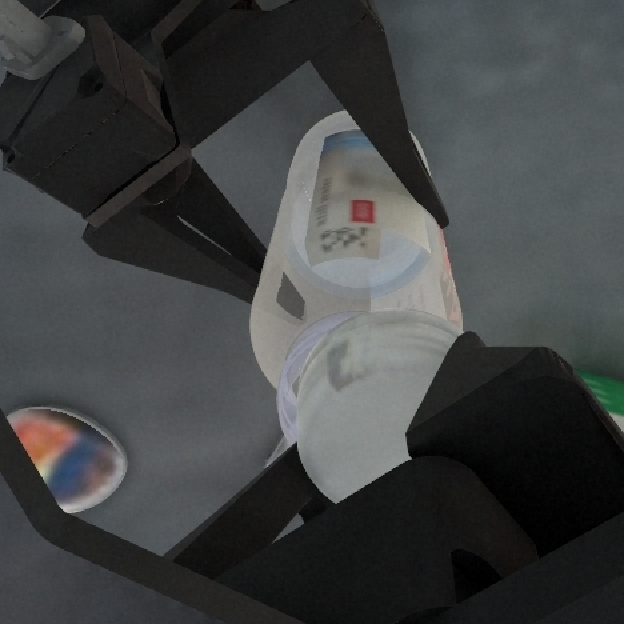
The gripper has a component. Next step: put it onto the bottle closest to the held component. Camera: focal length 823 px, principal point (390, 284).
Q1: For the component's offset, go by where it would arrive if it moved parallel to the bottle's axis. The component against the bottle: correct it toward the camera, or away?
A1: away
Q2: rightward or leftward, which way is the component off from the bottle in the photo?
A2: rightward
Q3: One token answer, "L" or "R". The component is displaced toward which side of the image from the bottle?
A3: R
